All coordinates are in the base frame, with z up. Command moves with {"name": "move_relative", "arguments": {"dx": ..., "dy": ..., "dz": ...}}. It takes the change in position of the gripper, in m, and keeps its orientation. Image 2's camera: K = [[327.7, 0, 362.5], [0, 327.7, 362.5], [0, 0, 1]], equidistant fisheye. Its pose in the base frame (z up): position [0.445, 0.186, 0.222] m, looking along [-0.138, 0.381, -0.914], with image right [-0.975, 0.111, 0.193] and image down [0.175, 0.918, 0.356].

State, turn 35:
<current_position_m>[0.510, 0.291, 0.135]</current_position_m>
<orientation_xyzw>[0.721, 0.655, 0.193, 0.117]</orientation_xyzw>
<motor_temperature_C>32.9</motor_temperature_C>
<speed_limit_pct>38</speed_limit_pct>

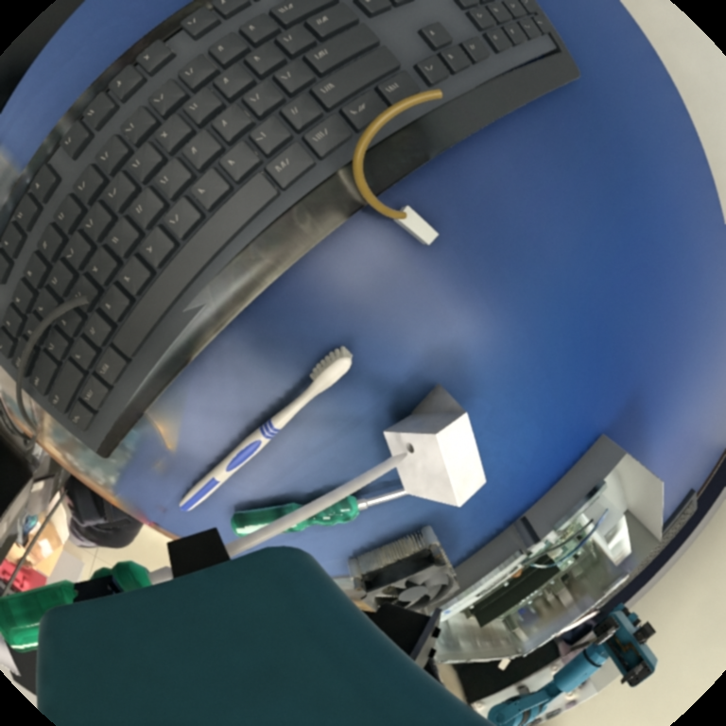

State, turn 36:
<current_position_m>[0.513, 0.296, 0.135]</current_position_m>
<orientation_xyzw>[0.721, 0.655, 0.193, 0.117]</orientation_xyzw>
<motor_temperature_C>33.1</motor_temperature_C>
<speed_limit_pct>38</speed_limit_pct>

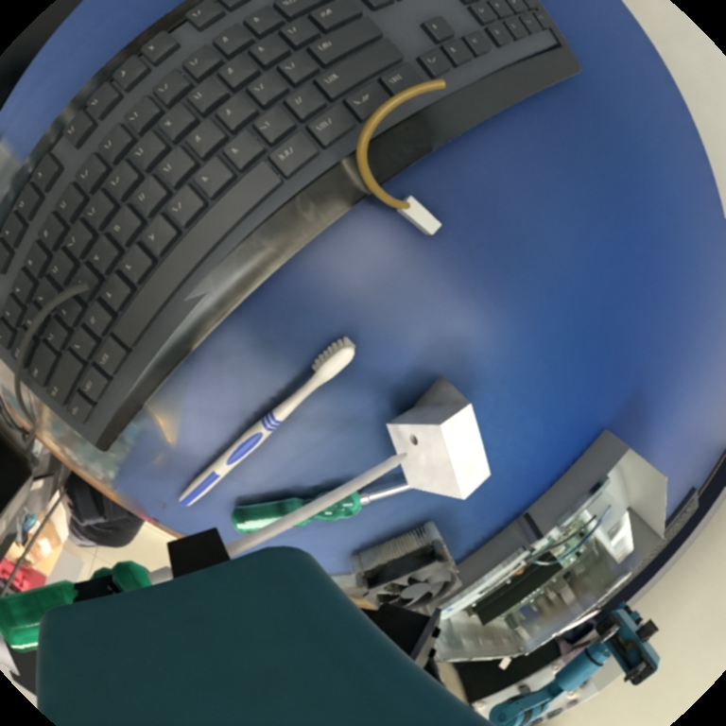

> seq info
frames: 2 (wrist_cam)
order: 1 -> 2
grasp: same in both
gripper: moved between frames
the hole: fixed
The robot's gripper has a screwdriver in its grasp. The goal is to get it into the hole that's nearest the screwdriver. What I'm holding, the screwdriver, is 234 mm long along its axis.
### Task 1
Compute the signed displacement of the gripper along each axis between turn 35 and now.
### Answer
[0.003, 0.005, 0.000]
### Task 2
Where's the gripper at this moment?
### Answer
[0.513, 0.296, 0.135]
